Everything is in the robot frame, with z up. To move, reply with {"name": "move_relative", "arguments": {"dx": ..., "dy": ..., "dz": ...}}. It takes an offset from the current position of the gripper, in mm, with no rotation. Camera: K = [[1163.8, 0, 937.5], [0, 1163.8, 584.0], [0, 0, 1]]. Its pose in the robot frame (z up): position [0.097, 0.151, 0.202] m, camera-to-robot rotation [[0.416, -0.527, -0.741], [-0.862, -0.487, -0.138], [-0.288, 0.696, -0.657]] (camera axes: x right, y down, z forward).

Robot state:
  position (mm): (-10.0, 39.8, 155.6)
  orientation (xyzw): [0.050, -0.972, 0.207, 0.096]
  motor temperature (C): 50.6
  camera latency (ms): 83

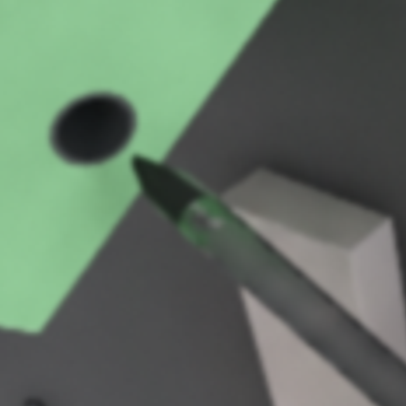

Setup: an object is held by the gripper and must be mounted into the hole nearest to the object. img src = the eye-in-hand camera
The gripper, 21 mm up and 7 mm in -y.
{"name": "move_relative", "arguments": {"dx": 0.0, "dy": -7.0, "dz": 21.0}}

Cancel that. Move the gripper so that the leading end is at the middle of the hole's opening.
{"name": "move_relative", "arguments": {"dx": -0.4, "dy": 6.3, "dz": -1.1}}
